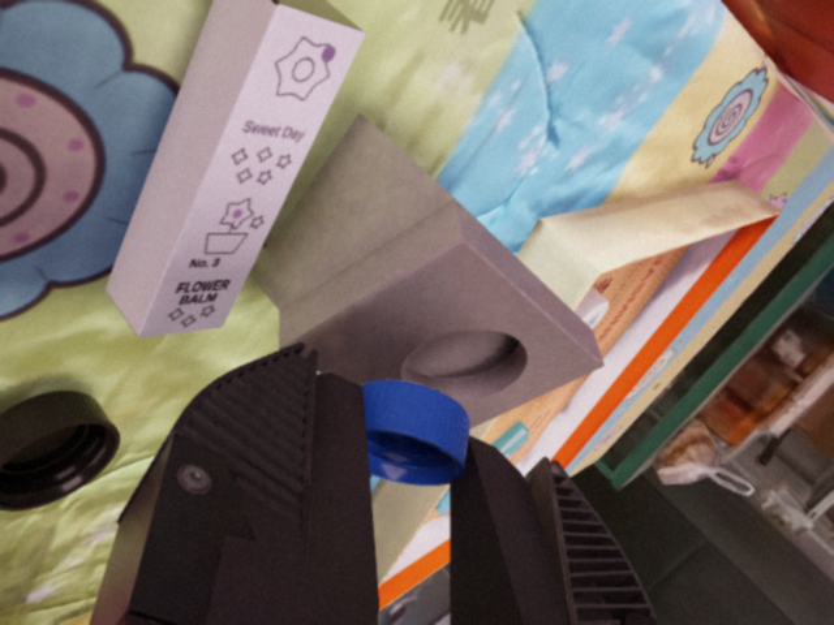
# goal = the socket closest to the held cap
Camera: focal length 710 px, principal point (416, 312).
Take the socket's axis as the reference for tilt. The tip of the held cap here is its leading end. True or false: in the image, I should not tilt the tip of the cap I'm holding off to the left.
False

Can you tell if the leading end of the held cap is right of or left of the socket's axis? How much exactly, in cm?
Left, 1.53 cm

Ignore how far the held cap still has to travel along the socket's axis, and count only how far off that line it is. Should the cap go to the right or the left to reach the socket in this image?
The right

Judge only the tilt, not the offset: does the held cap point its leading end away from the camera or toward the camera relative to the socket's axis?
Toward

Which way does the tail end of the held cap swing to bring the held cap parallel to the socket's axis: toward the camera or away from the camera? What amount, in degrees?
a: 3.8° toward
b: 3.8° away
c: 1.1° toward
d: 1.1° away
a

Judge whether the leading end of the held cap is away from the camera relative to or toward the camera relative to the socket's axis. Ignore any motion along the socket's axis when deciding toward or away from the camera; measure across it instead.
Toward

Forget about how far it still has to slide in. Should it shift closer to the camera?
No

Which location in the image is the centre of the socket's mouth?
(464, 368)

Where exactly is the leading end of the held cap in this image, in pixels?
(410, 407)

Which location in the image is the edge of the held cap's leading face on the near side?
(401, 377)

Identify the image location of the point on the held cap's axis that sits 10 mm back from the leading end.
(401, 444)

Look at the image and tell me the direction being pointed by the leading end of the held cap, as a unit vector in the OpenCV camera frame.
[0.21, -0.82, 0.54]

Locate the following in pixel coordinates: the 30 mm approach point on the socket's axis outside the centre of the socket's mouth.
(483, 471)

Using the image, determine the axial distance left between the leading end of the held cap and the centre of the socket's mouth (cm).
1.18 cm

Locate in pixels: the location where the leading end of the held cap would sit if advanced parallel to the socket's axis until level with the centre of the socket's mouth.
(405, 369)

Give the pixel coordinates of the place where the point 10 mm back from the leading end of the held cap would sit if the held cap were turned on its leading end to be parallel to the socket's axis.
(414, 443)

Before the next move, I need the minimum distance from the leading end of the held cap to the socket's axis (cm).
1.57 cm
